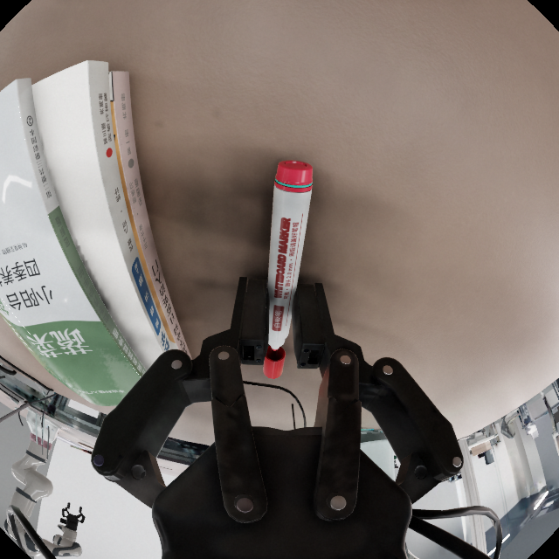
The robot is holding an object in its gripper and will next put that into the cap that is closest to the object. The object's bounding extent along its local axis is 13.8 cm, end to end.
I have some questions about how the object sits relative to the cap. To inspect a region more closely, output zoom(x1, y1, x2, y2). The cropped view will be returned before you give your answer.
zoom(220, 310, 320, 410)
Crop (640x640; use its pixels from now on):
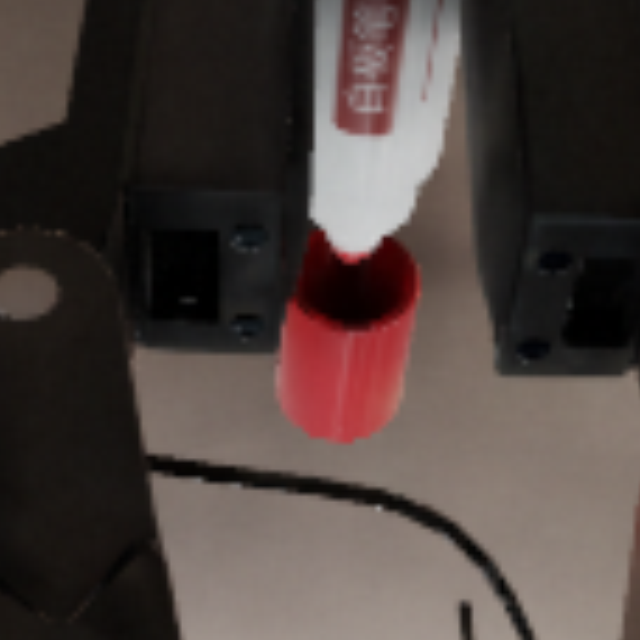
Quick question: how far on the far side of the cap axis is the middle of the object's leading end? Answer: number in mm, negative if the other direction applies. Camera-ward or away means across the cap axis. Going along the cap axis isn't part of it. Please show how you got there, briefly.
Leading end at (350, 257), cap at (352, 276)
Gap along the axis ≈ 5.0 mm
Pushed straight in, it lands at (348, 280)
Its miss has a component of 4.2 px towards the camera
Scale that way ≈ 6.82 px/mm
Offset = 4.2 / 6.82 = 0.6 mm
So: -0.6
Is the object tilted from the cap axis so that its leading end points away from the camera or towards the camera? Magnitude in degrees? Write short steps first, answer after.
Leading end at (350, 257)
30 mm back along its center line: (368, 106)
If it were straight, that would be at (368, 102)
The difference has a component of 4.3 px towards the camera
At about 7.35 px/mm, that's 4.3 / 7.35 = 0.6 mm
Its rear end leans asin(0.6 / 30) = 1° that way, so its leading end points away from the camera
So: Away, 1°
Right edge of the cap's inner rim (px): (408, 282)
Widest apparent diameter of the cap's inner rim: 113 px
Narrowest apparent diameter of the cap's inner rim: 93 px
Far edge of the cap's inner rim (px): (357, 230)
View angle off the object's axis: 32°
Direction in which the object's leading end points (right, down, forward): [-0.08, 0.74, 0.67]
